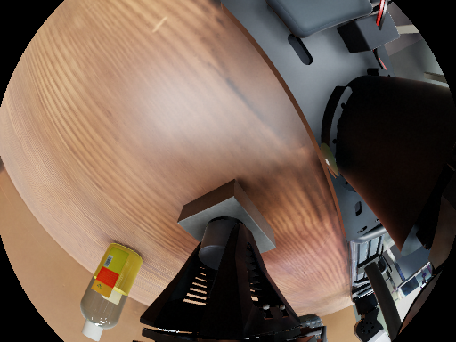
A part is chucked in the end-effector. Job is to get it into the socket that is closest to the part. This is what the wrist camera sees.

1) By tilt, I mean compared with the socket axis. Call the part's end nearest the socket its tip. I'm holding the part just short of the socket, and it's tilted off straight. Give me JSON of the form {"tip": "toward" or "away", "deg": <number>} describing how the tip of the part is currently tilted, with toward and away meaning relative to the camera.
{"tip": "away", "deg": 4}

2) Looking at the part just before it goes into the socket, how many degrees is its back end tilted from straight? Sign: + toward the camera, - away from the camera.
+4°

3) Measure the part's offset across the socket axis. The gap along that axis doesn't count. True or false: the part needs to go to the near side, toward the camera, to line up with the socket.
True

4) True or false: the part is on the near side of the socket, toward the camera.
False

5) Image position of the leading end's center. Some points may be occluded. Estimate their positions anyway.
(225, 234)

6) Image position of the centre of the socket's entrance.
(226, 230)

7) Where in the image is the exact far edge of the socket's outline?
(225, 242)

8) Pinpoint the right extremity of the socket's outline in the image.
(246, 231)

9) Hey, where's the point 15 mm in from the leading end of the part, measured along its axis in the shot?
(222, 248)

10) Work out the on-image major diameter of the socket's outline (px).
41

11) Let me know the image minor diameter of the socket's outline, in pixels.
26

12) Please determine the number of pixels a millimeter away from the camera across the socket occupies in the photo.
0.8

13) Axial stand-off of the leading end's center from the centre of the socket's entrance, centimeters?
0.23 cm

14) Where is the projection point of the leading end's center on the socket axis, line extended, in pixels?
(225, 232)

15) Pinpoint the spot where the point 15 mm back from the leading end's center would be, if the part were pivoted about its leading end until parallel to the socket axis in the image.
(223, 249)

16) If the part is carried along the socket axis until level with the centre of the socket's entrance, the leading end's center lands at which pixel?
(225, 231)
